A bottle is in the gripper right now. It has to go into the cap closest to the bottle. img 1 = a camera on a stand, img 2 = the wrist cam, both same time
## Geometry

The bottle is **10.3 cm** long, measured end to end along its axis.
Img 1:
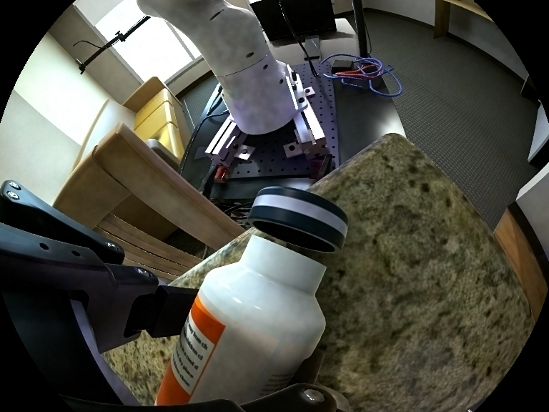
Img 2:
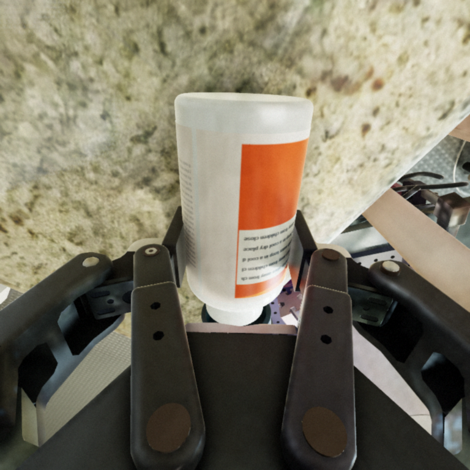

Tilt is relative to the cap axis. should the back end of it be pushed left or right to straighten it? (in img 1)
right
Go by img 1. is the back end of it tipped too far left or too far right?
left
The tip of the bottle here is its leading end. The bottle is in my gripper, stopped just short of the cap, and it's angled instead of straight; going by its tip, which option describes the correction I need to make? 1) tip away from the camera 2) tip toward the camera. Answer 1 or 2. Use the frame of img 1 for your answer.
1
